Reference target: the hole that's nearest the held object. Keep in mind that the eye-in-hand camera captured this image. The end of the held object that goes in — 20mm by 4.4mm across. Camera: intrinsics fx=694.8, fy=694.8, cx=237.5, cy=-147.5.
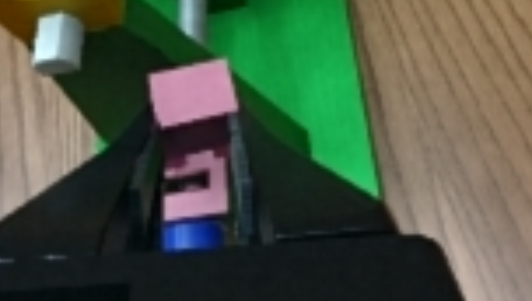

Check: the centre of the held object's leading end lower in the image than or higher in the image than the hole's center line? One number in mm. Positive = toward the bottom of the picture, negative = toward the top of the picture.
-1.5

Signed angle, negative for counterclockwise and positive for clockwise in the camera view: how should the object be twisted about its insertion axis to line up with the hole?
11°

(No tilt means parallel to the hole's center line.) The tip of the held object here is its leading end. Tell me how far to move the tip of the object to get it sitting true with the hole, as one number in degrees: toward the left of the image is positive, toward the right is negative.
-18°

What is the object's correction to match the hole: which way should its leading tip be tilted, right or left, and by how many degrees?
Right, 18 degrees

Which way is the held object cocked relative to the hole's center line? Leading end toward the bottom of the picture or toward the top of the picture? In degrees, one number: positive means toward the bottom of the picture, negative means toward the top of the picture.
1

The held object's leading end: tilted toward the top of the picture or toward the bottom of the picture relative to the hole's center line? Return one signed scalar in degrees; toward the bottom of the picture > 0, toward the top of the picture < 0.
1

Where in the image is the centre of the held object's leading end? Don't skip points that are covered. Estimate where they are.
(199, 158)

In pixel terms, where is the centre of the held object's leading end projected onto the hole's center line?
(158, 168)

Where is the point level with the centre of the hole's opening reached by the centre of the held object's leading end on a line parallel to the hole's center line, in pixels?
(217, 174)

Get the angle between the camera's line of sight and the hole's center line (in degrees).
28°

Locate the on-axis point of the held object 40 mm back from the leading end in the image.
(193, 100)

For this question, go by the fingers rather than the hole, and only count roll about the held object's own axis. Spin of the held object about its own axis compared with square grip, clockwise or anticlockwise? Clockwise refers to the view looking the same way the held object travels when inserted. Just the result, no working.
Anticlockwise

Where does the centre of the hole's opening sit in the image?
(177, 183)

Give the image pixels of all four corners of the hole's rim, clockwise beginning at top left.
(147, 179), (208, 169), (209, 188), (146, 198)

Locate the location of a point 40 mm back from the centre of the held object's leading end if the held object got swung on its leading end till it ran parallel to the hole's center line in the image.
(144, 107)
